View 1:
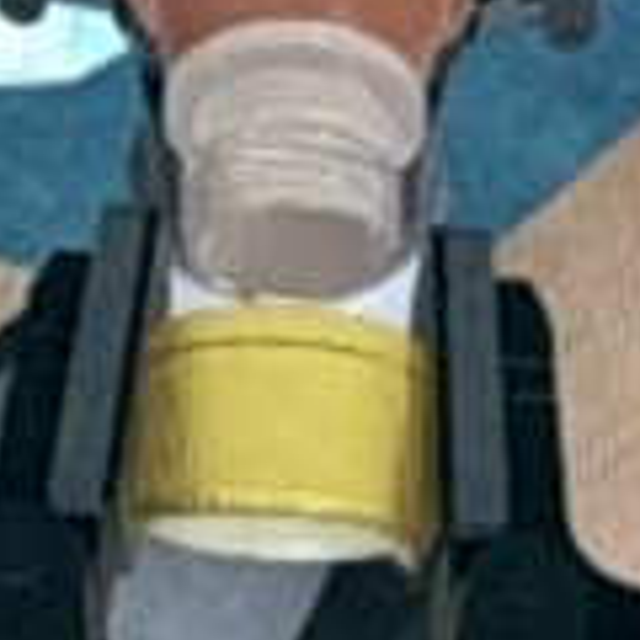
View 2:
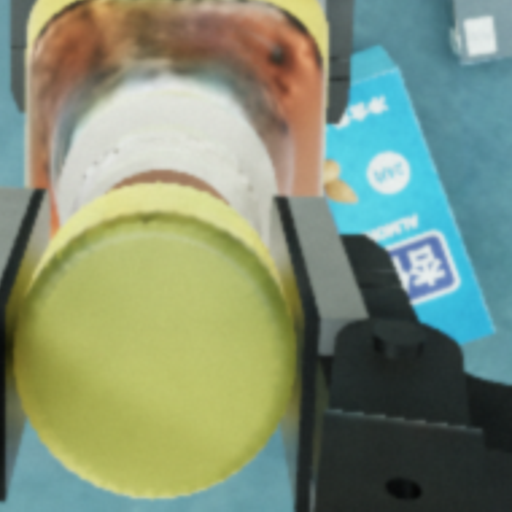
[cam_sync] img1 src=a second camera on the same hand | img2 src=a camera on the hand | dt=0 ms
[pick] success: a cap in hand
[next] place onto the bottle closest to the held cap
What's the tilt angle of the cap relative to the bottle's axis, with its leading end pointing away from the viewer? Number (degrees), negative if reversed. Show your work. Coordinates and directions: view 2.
If it were straight, the cap would be seen about 23° from end-on
It's seen about 15° from end-on
Its back end leans 23 - 15 = 8° toward the viewer, so its leading end points away from the viewer
Answer: 8
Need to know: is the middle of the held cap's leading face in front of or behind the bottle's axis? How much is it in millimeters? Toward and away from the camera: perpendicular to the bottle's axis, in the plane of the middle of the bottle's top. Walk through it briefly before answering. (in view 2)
View 2: leading end at (157, 305), bottle at (163, 247)
View 1: leading end at (287, 350), bottle at (289, 256)
Let g be the gap along the axis, d the offset away from view 2's camera, and s the offset to the right in view 2
s ≈ 0.1 mm
In view 2 it looks 7.1 mm out along the axis: 0.35 g + 0.94 d = 7.1
In view 1 it looks 10.6 mm out along the axis: 0.86 g - 0.5 d - 0.05 s = 10.6
Solving: g = 13.7 mm, d = 2.4 mm
Answer: 2.4 mm behind
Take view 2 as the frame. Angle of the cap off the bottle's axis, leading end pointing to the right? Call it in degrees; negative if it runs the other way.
-1
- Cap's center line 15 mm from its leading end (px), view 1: (279, 481)
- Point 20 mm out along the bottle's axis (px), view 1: (284, 410)
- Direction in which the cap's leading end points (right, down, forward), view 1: [0.05, -0.85, 0.53]
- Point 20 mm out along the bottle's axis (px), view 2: (156, 306)
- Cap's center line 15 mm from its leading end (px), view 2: (155, 342)
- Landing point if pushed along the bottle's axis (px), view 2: (161, 265)
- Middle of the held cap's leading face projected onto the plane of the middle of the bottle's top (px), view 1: (291, 245)
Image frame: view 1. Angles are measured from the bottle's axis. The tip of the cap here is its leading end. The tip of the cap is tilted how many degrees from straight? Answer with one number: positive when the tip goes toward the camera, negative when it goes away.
+8°
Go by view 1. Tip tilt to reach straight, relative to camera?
8° away from the camera.
